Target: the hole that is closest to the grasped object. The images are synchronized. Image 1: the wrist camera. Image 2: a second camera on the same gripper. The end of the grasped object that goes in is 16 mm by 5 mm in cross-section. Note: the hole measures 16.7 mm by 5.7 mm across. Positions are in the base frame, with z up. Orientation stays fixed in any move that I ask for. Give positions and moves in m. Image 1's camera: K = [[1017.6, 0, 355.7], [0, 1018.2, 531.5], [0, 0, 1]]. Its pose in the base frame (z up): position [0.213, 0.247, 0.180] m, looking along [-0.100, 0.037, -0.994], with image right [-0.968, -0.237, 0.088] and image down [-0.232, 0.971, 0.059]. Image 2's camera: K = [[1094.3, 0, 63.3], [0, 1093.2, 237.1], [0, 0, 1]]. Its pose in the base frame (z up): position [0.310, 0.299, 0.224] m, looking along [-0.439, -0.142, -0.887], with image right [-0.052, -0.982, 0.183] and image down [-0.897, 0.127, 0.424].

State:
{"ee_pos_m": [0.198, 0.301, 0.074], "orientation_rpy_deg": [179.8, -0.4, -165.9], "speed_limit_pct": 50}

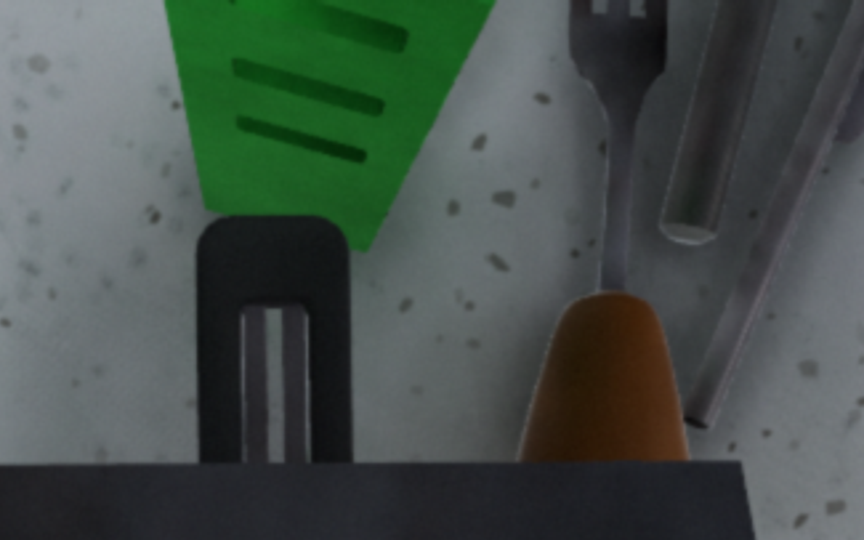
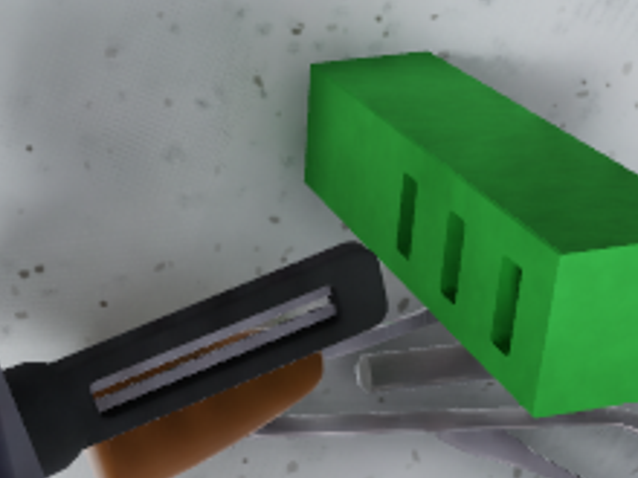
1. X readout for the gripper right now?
0.198 m
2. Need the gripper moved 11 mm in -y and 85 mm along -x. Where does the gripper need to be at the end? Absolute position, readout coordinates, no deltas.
[0.113, 0.290, 0.074]
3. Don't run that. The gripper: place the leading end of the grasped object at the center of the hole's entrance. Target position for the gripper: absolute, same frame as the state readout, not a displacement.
[0.198, 0.286, 0.070]
